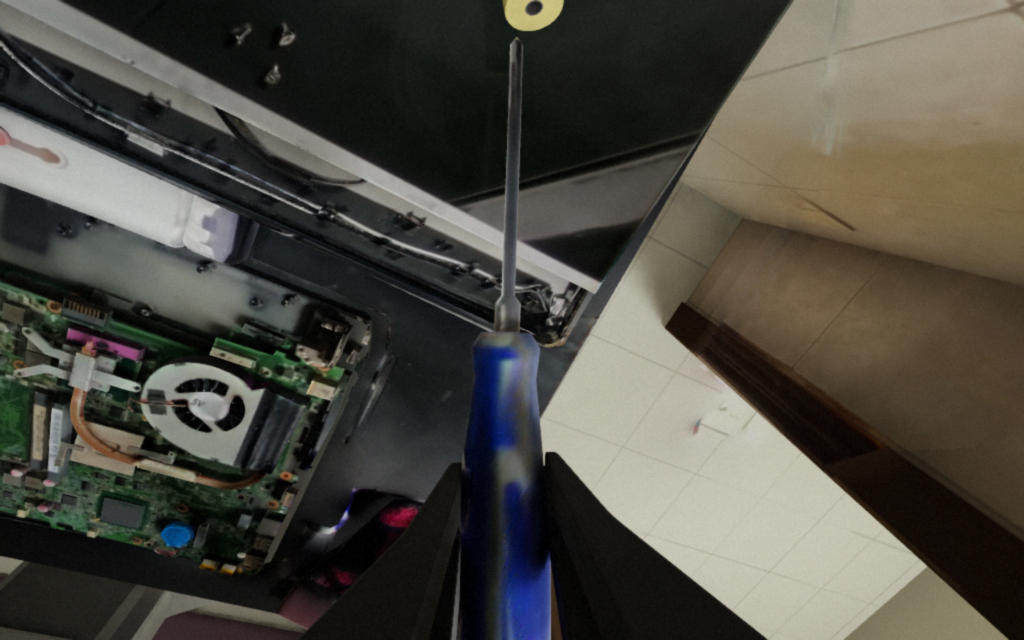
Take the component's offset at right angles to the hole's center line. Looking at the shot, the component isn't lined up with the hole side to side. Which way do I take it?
Right
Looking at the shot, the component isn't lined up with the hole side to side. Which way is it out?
Left
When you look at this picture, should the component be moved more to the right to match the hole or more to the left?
right
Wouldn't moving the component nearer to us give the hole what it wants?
No
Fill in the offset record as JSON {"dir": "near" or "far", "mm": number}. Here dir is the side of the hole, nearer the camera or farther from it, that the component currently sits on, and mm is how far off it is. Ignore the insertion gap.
{"dir": "near", "mm": 4.2}
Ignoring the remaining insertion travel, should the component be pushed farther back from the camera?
Yes.
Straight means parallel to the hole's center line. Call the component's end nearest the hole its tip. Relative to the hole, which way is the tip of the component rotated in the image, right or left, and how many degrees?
Right, 9 degrees
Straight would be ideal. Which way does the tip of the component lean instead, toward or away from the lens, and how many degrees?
Away from the lens, 3°
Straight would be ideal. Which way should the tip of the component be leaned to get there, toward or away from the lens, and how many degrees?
Toward the lens, 3°
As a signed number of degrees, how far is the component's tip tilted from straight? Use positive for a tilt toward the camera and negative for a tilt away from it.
-3°
